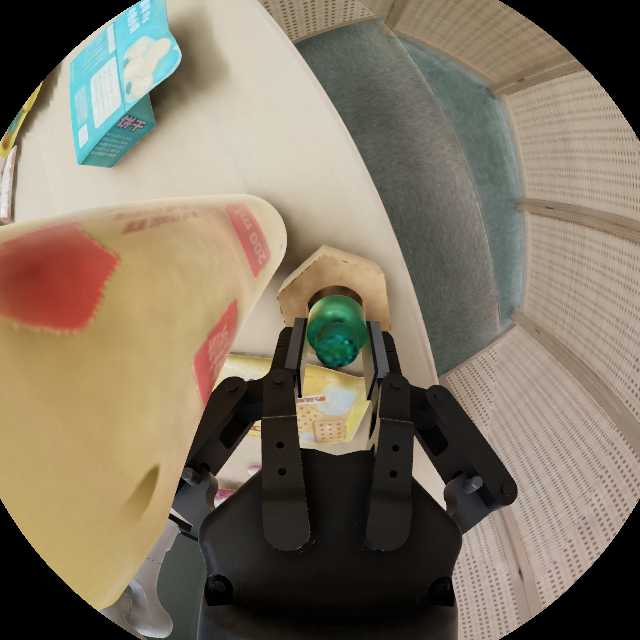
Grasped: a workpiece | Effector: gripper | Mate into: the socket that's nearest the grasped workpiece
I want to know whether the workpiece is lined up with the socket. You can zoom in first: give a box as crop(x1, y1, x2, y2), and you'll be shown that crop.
crop(300, 250, 440, 390)
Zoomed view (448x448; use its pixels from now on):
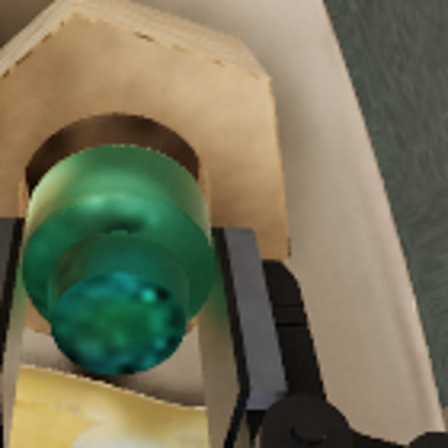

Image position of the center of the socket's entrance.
(114, 205)

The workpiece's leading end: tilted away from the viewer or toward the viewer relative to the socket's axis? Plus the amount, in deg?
8° toward

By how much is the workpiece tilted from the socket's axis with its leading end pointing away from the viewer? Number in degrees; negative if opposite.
-8

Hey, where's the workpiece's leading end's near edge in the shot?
(111, 140)

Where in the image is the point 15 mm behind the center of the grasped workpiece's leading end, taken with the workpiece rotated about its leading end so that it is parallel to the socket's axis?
(121, 261)

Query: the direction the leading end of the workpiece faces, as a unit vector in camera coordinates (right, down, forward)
[0.06, -0.56, 0.83]

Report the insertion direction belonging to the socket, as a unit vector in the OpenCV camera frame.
[0.03, -0.44, 0.90]

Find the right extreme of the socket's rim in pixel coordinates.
(211, 197)

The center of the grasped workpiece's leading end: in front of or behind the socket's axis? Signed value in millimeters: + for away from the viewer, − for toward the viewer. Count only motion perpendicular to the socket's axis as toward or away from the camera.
-1.8

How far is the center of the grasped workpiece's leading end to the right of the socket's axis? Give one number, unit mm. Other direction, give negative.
0.4

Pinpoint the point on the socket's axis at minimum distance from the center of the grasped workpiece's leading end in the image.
(116, 230)

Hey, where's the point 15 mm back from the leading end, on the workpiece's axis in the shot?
(117, 272)

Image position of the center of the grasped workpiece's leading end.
(118, 220)

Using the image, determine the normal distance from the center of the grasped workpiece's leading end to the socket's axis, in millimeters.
1.9
